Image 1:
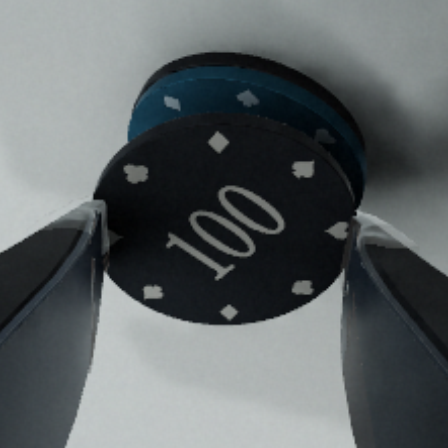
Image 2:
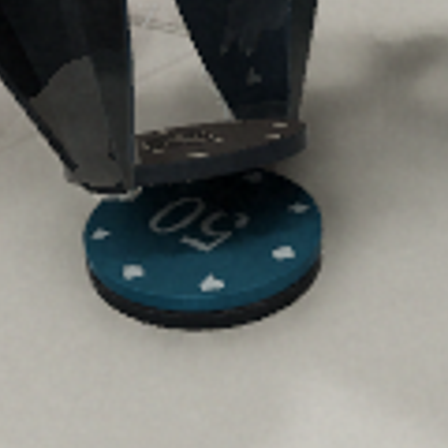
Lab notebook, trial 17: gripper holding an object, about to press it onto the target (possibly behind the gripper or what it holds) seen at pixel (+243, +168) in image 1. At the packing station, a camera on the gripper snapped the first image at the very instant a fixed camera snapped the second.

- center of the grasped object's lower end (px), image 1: (224, 220)
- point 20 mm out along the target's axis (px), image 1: (205, 274)
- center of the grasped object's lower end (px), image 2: (182, 159)
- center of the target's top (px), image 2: (196, 221)
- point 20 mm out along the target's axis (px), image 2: (182, 114)
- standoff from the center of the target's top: 1.1 cm
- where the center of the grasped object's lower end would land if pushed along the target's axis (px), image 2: (190, 217)
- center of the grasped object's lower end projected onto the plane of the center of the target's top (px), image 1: (245, 163)
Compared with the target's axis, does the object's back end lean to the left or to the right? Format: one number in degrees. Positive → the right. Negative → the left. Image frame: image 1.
11
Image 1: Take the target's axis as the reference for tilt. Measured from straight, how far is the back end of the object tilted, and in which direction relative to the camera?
17°, toward the camera
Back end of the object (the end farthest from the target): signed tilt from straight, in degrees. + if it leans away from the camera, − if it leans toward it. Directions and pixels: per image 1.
-17°
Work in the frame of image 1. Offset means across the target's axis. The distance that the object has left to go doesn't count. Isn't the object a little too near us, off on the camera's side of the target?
Yes
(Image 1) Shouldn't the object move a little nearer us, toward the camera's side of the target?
No
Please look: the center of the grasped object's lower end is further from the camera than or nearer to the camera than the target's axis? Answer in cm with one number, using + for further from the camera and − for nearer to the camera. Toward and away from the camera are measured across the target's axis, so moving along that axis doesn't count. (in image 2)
0.1
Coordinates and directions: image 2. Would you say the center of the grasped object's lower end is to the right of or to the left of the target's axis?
left
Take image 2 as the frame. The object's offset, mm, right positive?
-1 mm
